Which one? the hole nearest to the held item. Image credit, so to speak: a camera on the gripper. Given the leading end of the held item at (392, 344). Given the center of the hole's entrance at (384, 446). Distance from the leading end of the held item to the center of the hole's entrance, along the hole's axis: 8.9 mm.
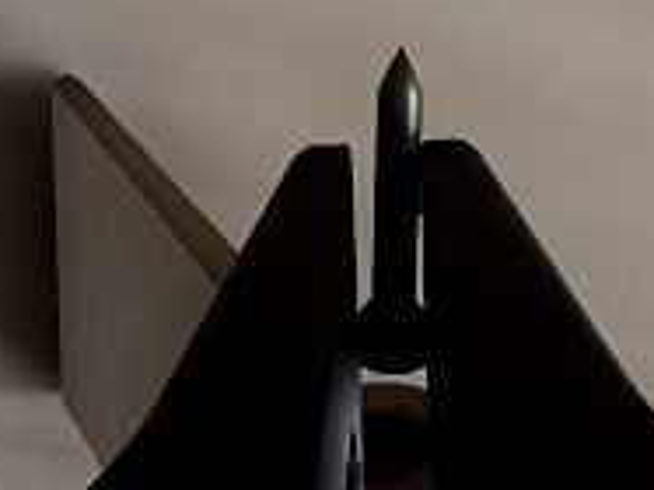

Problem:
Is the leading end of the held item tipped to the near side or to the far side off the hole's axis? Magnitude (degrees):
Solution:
Near side, 1°
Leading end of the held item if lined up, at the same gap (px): (386, 325)
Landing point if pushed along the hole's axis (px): (389, 467)
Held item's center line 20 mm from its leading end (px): (401, 45)
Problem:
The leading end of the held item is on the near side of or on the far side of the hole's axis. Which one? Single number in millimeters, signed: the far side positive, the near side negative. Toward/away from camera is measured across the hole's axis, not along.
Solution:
-1.9
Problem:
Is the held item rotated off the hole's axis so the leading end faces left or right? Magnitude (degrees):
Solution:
0°
